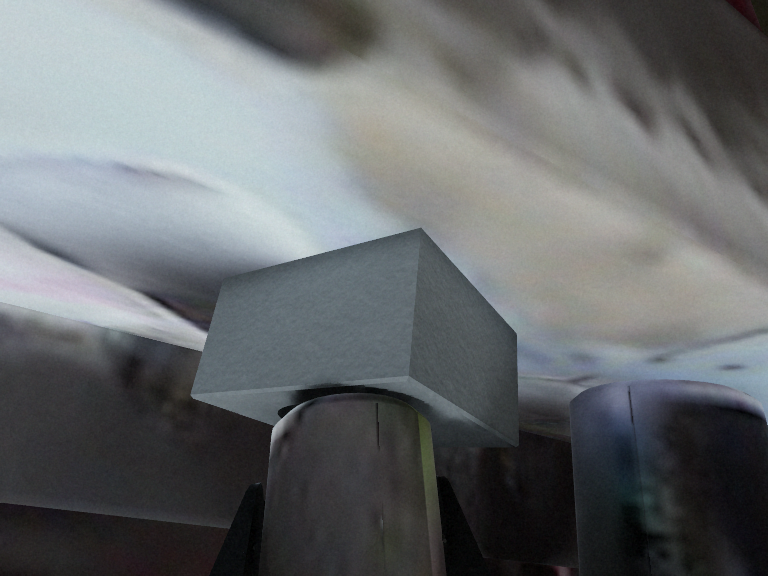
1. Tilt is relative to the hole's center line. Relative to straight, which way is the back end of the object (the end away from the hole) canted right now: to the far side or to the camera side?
Camera side

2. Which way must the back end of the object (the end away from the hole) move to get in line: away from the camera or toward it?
Away from the camera

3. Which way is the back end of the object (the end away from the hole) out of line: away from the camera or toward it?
Toward it

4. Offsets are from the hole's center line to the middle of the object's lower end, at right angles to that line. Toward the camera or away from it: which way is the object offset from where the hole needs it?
Toward

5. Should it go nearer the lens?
No

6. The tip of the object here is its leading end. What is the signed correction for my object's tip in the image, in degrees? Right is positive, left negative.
7°

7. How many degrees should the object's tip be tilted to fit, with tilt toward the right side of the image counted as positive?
7°
